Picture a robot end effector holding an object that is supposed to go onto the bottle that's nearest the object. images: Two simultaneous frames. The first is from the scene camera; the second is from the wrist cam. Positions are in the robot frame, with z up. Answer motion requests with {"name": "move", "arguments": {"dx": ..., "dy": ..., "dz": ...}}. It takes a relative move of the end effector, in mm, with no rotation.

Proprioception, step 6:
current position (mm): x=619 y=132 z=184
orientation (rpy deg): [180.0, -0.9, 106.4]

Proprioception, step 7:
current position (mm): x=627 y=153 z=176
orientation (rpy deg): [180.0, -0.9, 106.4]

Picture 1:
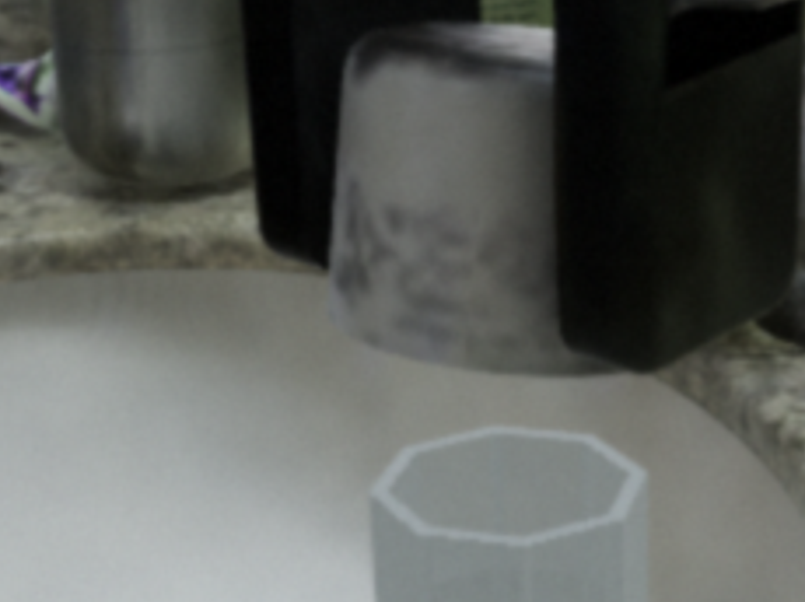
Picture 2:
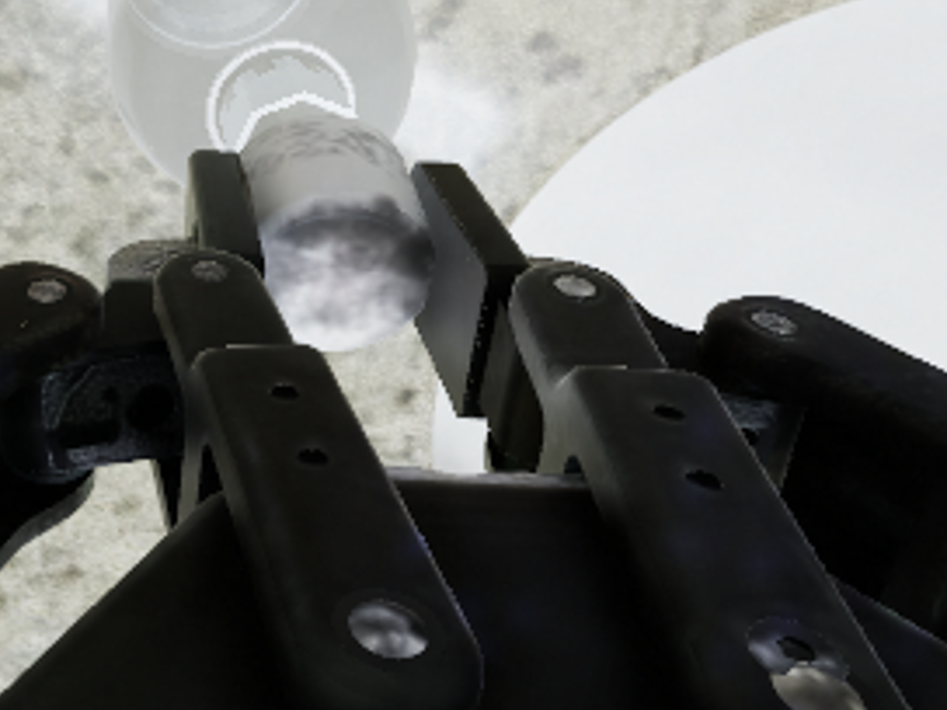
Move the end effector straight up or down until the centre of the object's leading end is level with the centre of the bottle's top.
{"name": "move", "arguments": {"dx": 0, "dy": 0, "dz": -14}}
